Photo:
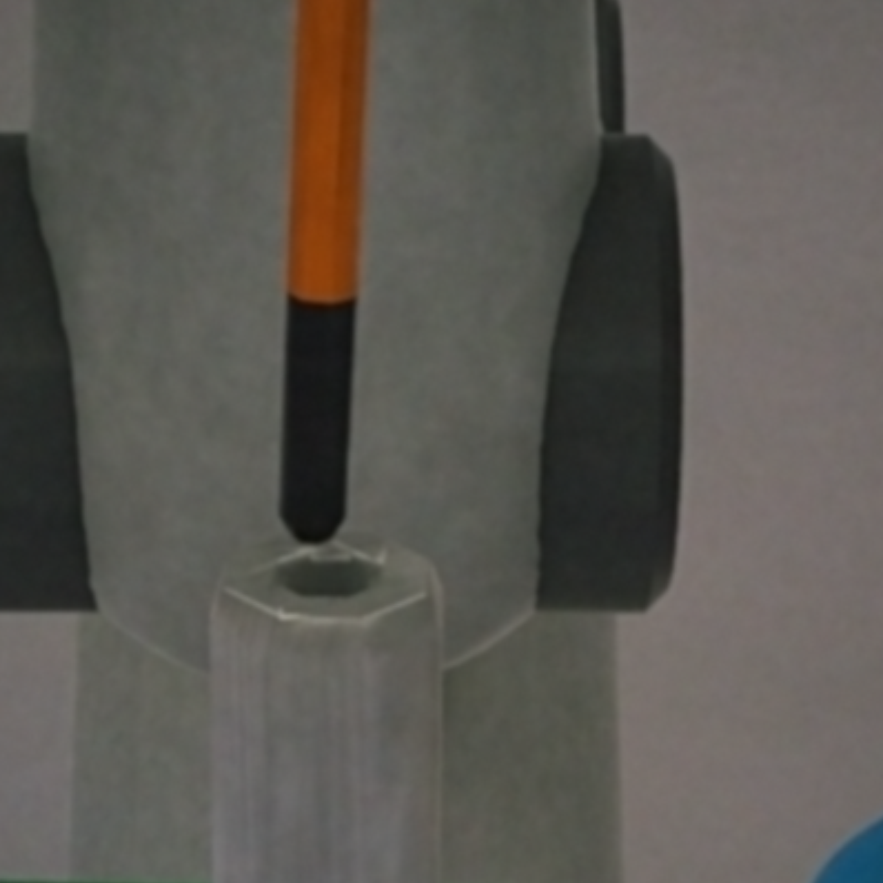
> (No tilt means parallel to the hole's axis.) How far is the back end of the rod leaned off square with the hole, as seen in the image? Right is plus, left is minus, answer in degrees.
2°
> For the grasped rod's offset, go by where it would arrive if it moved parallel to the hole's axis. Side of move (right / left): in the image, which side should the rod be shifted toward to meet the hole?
Right
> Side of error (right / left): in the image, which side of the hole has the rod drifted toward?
Left
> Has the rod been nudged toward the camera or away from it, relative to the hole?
Away from it
